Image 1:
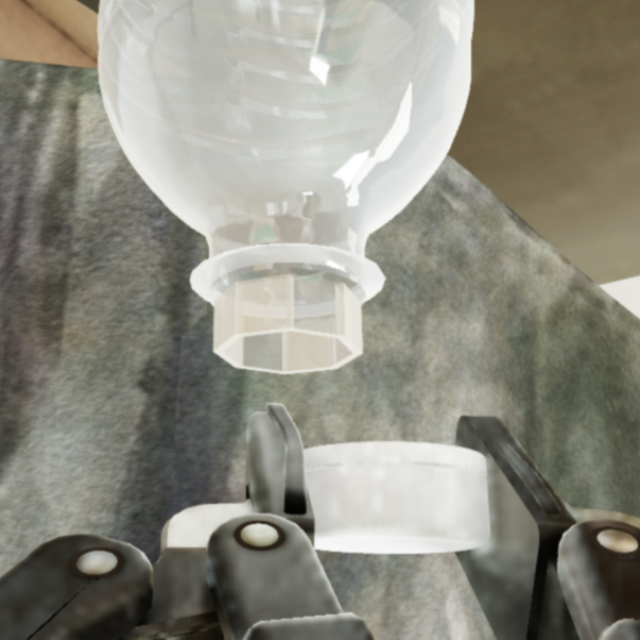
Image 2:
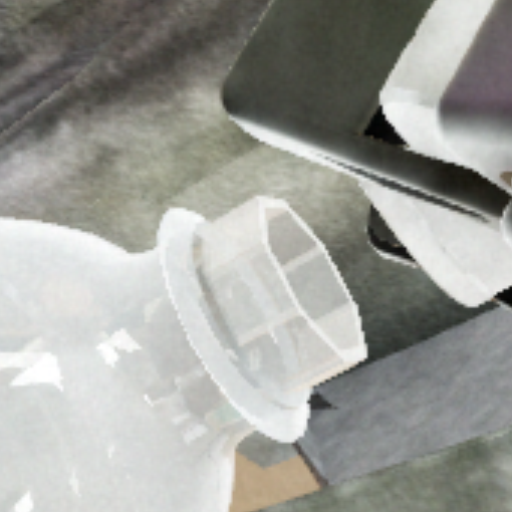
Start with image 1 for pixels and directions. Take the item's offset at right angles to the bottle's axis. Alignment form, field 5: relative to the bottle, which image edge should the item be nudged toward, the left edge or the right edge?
Left edge
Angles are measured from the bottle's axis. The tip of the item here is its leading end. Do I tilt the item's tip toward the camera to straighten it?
No.
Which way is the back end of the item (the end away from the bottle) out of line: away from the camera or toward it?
Away from the camera
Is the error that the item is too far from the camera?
No
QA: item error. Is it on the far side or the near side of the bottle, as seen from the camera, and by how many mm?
Near side, 2.9 mm
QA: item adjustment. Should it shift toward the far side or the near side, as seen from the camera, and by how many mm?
Far side, 2.9 mm
